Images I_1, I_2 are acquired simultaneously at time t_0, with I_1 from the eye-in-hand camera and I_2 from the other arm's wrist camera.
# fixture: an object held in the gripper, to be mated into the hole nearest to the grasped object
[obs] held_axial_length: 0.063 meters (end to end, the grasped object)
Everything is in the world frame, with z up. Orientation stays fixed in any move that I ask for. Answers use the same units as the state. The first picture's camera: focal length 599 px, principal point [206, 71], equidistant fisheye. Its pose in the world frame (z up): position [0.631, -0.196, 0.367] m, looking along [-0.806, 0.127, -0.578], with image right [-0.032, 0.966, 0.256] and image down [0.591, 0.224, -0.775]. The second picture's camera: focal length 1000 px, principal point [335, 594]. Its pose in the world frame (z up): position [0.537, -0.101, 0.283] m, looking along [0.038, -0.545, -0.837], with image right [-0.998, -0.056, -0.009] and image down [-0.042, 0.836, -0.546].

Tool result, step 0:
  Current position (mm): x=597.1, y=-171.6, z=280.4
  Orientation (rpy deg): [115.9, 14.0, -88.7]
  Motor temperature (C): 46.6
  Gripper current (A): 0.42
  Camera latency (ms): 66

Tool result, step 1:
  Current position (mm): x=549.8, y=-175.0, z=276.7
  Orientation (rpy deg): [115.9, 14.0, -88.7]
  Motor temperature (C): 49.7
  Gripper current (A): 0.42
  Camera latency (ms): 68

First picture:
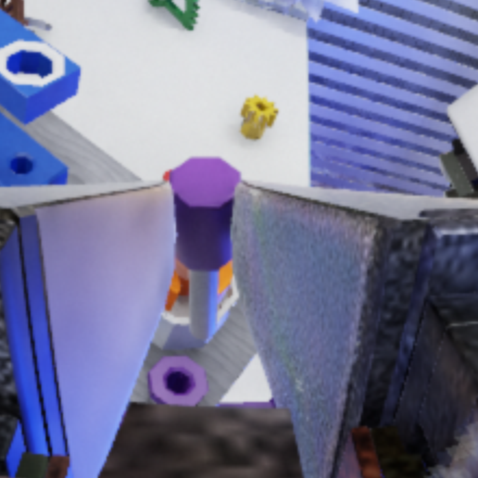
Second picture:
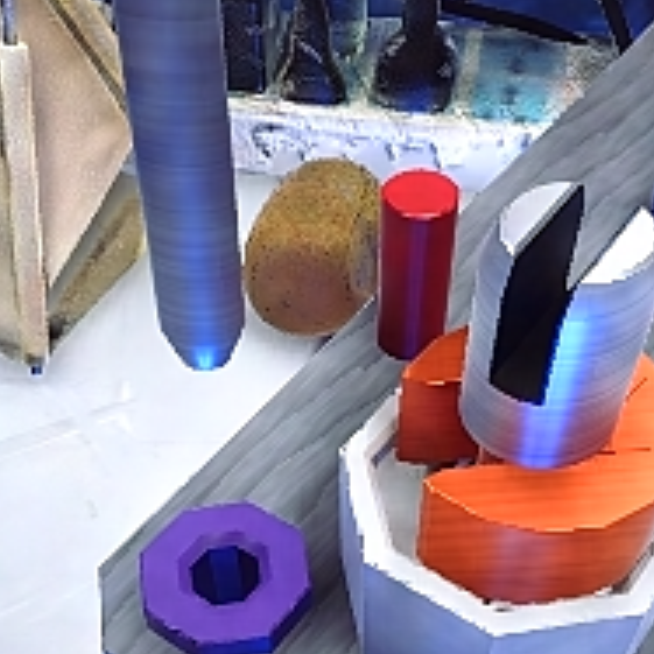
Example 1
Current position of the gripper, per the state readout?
x=549.8, y=-175.0, z=276.7
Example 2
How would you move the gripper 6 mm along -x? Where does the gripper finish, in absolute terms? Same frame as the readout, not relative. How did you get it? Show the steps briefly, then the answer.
Now at x=549.8, y=-175.0, z=276.7
Move by x=-6.0, y=0.0, z=0.0
x: 549.8 - 6.0 = 543.8
y: -175.0 + 0.0 = -175.0
z: 276.7 + 0.0 = 276.7
Answer: x=543.8, y=-175.0, z=276.7
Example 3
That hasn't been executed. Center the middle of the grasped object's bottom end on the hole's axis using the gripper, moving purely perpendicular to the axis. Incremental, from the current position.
x=1.6, y=0.3, z=0.0
